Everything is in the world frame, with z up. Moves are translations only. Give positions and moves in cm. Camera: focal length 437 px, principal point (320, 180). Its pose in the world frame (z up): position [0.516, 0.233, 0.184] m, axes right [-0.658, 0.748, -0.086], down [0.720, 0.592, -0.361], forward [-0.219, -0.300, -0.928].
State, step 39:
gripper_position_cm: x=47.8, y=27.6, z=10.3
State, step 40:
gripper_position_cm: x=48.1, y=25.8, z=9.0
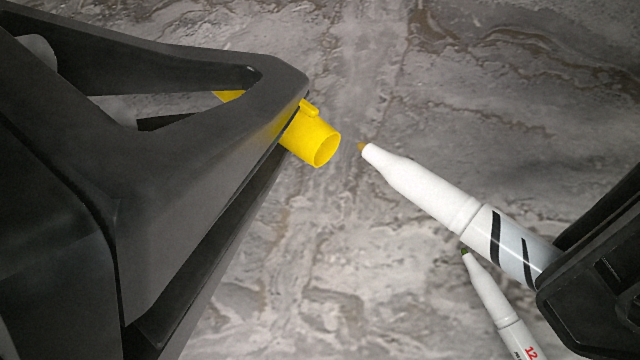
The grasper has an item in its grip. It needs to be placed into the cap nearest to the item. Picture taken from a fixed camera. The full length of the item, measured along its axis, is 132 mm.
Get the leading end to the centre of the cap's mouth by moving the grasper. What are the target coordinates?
x=48.6, y=25.2, z=8.6
